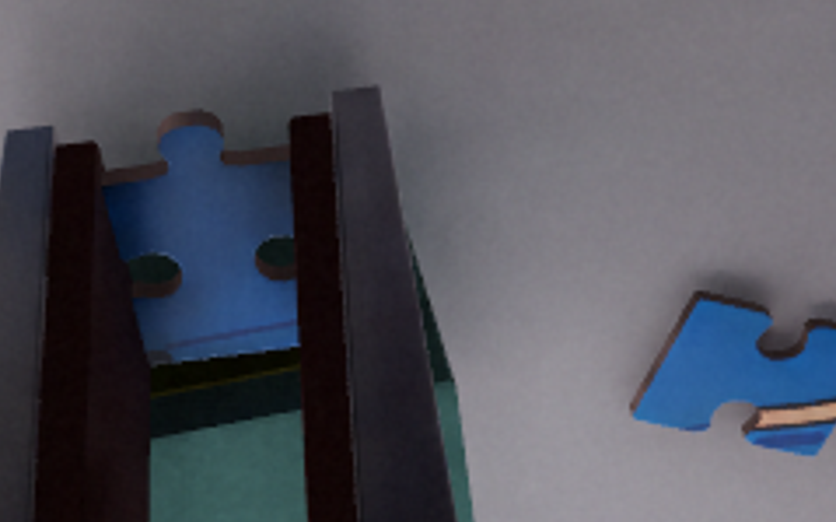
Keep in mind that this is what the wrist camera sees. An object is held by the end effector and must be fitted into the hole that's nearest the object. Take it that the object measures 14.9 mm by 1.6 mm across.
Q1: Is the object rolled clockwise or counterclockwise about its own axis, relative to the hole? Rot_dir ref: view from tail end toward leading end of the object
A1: Clockwise
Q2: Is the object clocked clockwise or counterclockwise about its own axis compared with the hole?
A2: Clockwise
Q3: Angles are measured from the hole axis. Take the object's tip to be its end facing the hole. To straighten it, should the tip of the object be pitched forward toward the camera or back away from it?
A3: The tip should be pitched forward toward the camera.
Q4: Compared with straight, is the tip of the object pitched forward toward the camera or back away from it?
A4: The tip is pitched back away from the camera.
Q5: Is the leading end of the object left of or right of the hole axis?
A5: Right
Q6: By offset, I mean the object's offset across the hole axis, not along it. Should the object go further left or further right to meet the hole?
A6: left
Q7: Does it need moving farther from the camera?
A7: Yes.
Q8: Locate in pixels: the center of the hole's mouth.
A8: (231, 359)
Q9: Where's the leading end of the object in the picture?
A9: (237, 347)
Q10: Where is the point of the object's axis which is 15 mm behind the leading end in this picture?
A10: (207, 215)
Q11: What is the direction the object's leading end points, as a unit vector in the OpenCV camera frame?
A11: [0.19, 0.64, 0.75]
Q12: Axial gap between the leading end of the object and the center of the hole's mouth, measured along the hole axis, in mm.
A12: 4.8 mm
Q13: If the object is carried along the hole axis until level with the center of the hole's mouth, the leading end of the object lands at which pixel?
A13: (247, 394)
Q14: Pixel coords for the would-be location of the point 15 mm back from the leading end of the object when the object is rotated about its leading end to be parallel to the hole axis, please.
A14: (205, 188)
